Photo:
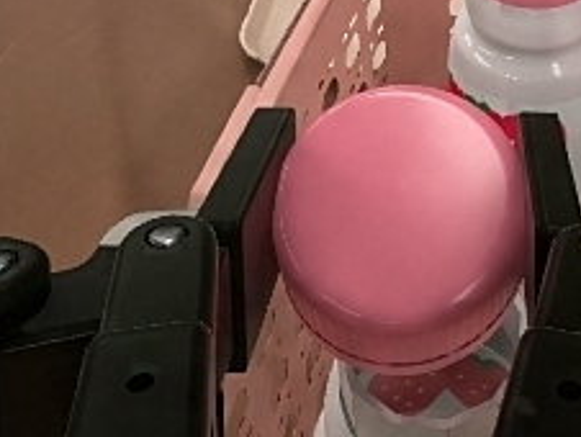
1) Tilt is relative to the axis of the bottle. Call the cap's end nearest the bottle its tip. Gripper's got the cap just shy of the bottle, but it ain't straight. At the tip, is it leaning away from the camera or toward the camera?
Away
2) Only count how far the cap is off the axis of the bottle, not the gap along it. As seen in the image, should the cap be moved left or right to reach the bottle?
Right
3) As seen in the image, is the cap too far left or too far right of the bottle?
Too far left
